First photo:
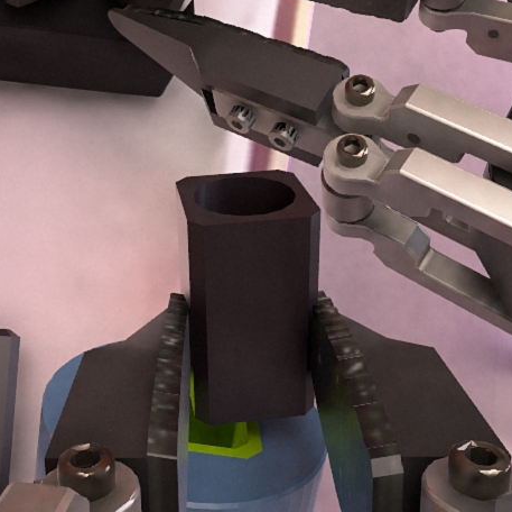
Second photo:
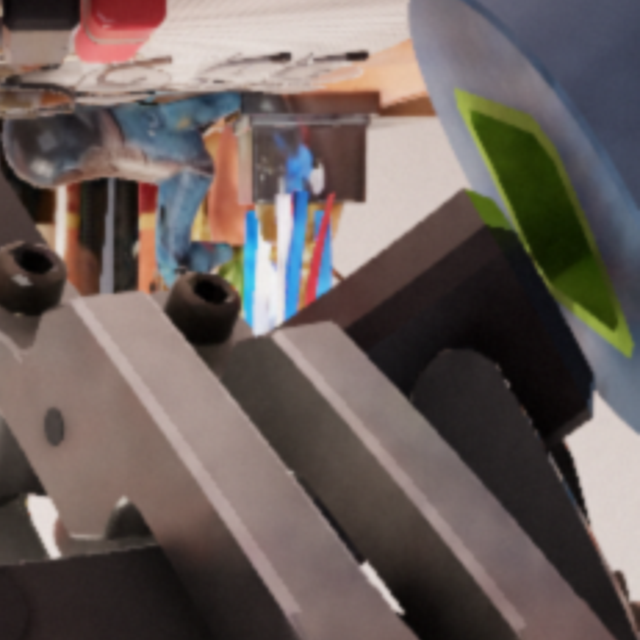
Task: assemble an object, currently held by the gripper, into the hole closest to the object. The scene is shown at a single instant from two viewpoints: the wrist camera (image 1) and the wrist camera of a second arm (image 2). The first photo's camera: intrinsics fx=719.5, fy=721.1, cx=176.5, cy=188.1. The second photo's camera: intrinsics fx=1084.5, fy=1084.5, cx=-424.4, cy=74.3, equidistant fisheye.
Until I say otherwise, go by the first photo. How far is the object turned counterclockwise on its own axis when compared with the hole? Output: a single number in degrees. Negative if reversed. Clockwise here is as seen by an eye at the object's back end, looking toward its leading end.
8
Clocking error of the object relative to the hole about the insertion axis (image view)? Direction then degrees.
CCW 8 deg
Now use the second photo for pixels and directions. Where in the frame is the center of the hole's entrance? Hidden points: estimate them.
(543, 215)
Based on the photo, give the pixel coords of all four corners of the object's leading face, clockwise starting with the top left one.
(478, 176), (508, 219), (571, 335), (611, 407)
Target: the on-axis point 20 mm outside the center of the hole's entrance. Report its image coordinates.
(385, 328)
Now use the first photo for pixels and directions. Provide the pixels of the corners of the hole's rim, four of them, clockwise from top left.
(132, 367), (241, 382), (249, 450), (121, 433)
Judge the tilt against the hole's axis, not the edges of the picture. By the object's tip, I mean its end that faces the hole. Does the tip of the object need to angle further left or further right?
Further left
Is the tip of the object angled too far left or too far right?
Too far right
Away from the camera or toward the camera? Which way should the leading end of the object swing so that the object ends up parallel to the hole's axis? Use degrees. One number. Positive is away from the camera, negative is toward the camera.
-8
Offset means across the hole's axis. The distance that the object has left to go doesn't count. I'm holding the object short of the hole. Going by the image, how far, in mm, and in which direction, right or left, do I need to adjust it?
10.3 mm, left
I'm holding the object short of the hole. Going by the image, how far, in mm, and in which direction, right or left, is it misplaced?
10.3 mm, right
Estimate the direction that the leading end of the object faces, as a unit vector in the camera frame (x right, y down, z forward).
[0.04, 0.93, 0.37]
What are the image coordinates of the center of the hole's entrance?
(186, 405)
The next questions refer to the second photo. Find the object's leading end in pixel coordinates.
(544, 283)
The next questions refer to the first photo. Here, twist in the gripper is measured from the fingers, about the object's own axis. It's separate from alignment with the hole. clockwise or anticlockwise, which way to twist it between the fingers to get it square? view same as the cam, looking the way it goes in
clockwise
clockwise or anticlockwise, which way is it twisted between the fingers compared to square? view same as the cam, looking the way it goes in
anticlockwise
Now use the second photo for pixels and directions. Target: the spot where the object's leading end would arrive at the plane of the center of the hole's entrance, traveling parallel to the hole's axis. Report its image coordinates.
(588, 250)
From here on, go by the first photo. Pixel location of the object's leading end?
(245, 391)
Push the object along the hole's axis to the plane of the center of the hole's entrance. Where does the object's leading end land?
(240, 416)
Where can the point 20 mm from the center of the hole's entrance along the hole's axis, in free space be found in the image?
(201, 308)
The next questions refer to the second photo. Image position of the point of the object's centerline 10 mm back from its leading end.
(459, 347)
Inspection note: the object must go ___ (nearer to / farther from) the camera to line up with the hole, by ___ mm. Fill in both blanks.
Farther from, 8.8 mm
